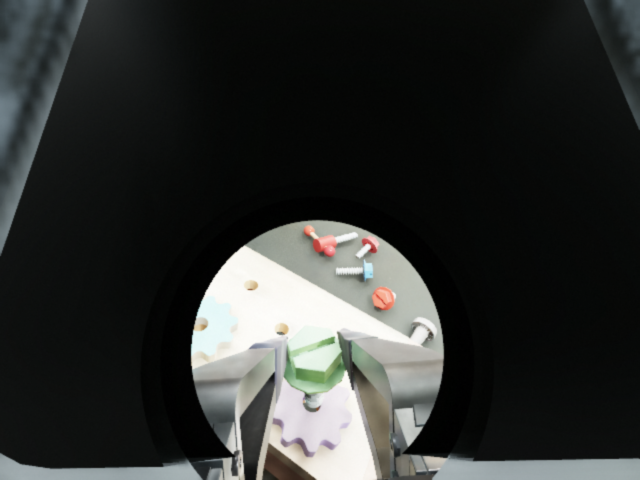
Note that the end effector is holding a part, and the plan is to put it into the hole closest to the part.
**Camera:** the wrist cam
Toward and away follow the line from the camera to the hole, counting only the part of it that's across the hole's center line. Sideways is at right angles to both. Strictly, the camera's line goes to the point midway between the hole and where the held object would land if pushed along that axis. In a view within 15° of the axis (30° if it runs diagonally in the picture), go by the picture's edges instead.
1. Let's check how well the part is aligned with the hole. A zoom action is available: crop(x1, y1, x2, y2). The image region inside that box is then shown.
crop(270, 340, 370, 440)
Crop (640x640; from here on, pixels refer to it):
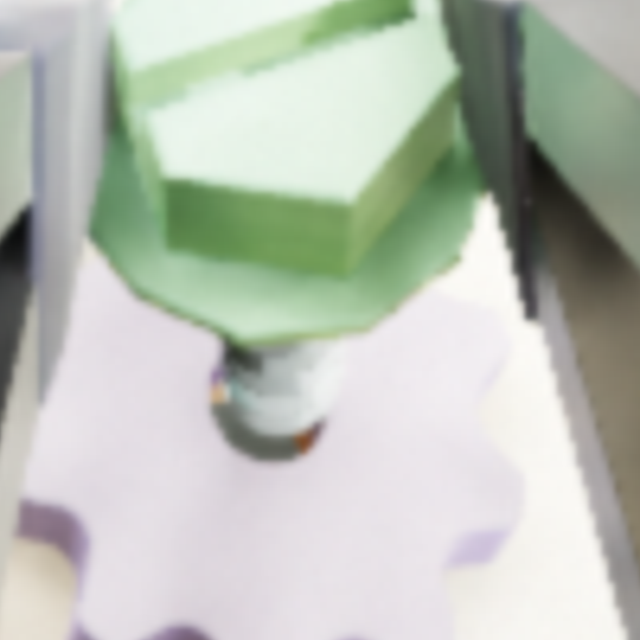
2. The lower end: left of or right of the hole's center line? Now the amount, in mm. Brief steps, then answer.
Lower end at (276, 379), hole at (269, 396)
Gap along the axis ≈ 3.7 mm
Pushed straight in, it lands at (269, 396)
Its miss has a component of 0.3 px left
Scale that way ≈ 10.44 px/mm
Offset = 0.3 / 10.44 = 0.0 mm
So: 0.0 mm
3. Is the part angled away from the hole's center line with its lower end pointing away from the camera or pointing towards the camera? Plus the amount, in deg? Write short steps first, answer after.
Lower end at (276, 379)
50 mm back along its center line: (276, 98)
If it were straight, that would be at (398, 102)
The difference has a component of 46.0 px towards the camera
At about 10.99 px/mm, that's 46.0 / 10.99 = 4.2 mm
Its top leans asin(4.2 / 50) = 5° that way, so its lower end points away from the camera
So: away, 5°
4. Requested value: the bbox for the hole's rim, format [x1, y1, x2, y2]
[210, 334, 328, 462]
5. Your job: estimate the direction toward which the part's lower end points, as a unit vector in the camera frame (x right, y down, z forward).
[-0.01, 0.79, 0.61]
